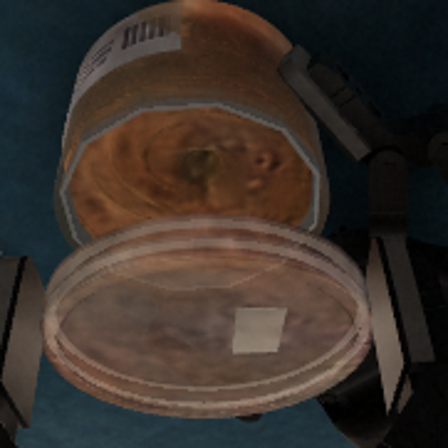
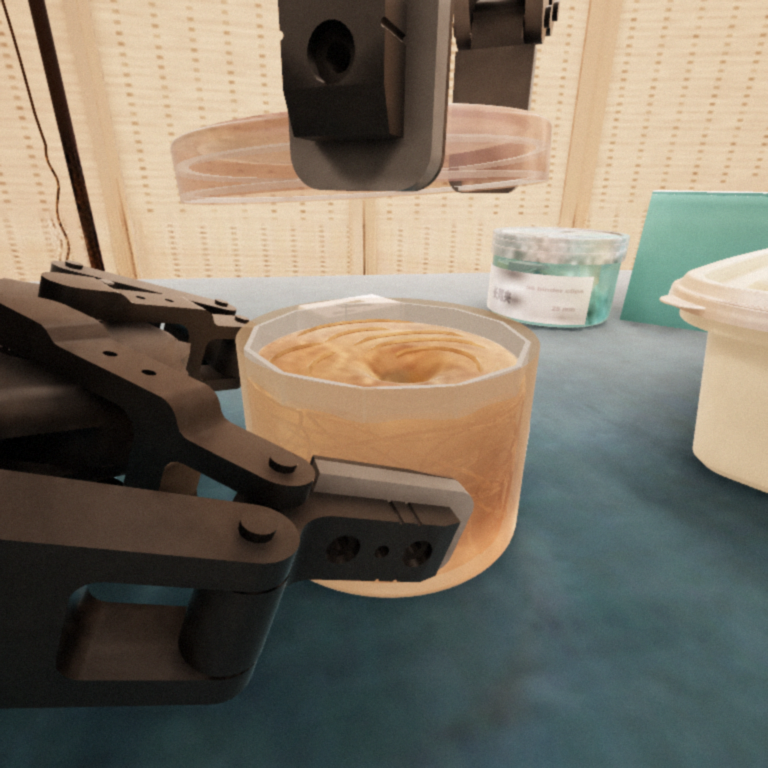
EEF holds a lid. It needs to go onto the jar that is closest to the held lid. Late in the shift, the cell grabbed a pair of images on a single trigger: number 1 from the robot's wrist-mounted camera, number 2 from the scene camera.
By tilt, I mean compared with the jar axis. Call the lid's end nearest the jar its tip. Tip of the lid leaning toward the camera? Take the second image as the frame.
Yes

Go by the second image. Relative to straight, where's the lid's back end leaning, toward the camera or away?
It's leaning away from the camera.

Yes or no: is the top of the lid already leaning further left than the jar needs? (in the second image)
yes

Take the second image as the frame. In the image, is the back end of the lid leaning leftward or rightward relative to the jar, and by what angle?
Leftward, 4°

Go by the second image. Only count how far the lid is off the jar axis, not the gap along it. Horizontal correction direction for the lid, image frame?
right
